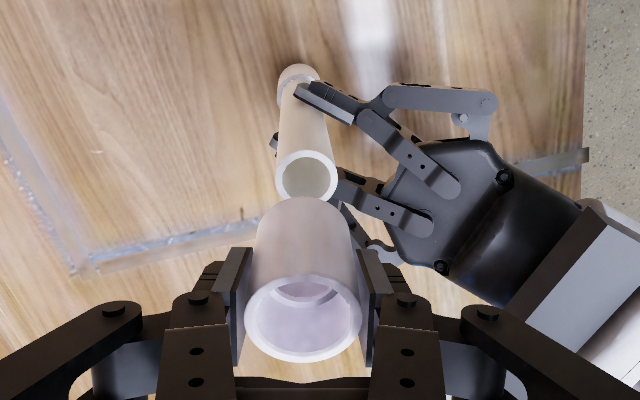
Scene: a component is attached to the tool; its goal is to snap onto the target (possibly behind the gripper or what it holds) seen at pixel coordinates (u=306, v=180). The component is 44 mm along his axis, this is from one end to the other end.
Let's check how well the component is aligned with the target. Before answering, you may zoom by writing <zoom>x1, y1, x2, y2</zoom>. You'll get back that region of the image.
<zoom>160, 30, 440, 310</zoom>
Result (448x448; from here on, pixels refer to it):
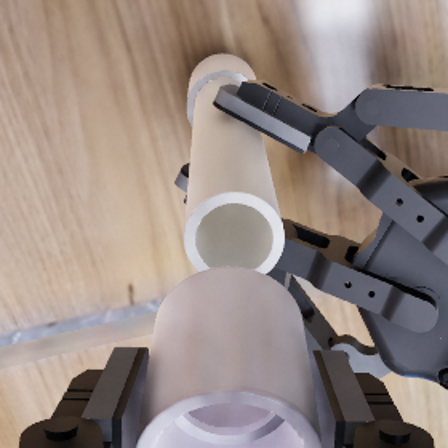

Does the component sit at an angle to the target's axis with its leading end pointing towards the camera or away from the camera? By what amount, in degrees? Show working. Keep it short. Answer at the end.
Leading end at (229, 330)
30 mm back along its center line: (229, 415)
If it were straight, that would be at (232, 409)
The difference has a component of 6.2 px away from the camera
At about 4.22 px/mm, that's 6.2 / 4.22 = 1.5 mm
Its rear end leans asin(1.5 / 30) = 3° that way, so its leading end points towards the camera
Answer: Towards, 3 degrees

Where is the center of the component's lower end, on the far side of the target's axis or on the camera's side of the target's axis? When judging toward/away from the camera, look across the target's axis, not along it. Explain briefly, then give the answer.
Leading end at (229, 330), target at (234, 240)
Gap along the axis ≈ 33.8 mm
Pushed straight on, it lands at (226, 266)
Its miss has a component of 25.7 px away from the camera
Scale that way ≈ 3.4 px/mm
Offset = 25.7 / 3.4 = 7.6 mm
Answer: Far side
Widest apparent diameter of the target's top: 101 px
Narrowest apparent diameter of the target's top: 91 px
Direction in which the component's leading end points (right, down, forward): [-0.03, -0.48, 0.87]
